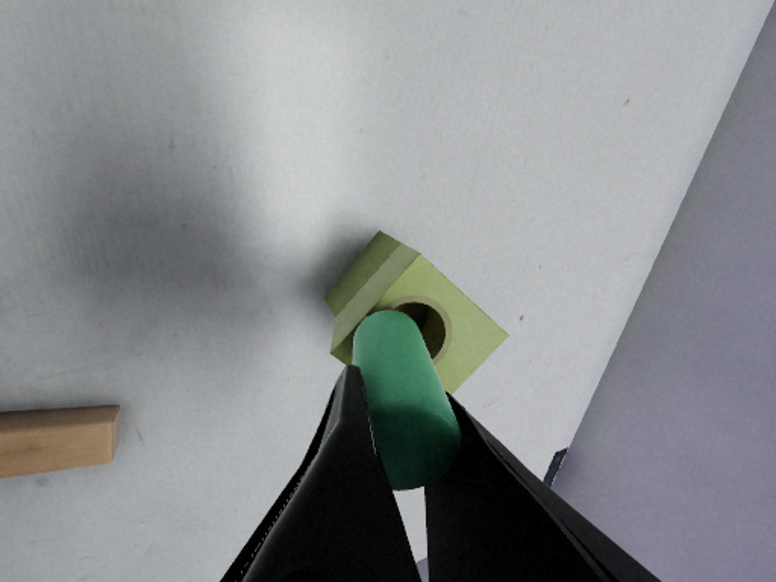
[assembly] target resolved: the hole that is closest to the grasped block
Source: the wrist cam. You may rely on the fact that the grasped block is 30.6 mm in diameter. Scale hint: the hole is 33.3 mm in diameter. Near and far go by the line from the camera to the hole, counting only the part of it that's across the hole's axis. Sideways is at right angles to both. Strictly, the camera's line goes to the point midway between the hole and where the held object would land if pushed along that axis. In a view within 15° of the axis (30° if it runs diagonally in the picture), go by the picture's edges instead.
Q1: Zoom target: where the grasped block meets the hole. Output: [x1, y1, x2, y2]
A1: [240, 220, 490, 470]
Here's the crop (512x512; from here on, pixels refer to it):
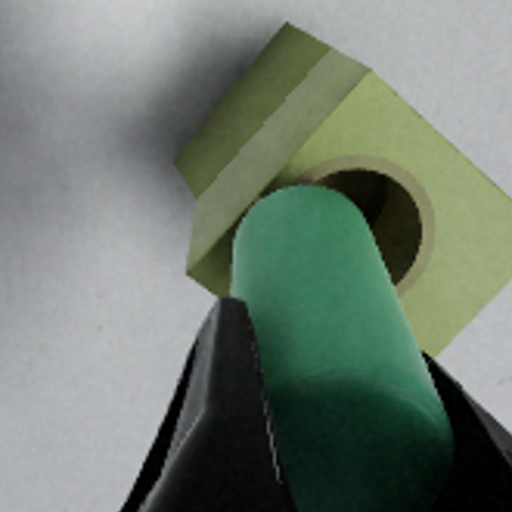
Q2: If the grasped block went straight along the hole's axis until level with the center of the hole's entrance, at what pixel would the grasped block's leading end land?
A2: (299, 238)
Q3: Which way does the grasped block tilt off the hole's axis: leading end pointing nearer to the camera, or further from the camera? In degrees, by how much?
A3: nearer, 4 degrees
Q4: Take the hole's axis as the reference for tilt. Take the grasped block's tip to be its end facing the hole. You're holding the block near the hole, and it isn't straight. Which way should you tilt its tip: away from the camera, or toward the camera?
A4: away
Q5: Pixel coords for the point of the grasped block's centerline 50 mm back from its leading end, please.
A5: (330, 407)
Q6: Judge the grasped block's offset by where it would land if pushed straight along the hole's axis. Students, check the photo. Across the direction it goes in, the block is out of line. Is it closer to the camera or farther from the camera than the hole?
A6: Closer
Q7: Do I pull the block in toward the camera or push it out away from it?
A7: Push it out away from the camera, 5 mm.
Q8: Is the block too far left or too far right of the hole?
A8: left
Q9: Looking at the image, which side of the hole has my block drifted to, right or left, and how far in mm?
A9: Left, 11 mm
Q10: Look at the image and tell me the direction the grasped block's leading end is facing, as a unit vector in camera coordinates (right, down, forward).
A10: [-0.08, -0.32, 0.94]
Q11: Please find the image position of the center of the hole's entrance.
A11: (352, 237)
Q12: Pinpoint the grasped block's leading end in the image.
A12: (302, 246)
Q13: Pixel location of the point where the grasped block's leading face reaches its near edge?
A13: (277, 187)
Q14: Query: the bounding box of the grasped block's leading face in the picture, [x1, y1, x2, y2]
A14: [233, 183, 369, 305]
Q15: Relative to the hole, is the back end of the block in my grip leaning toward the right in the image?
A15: No
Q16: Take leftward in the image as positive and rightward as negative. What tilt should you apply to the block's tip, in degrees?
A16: 3°
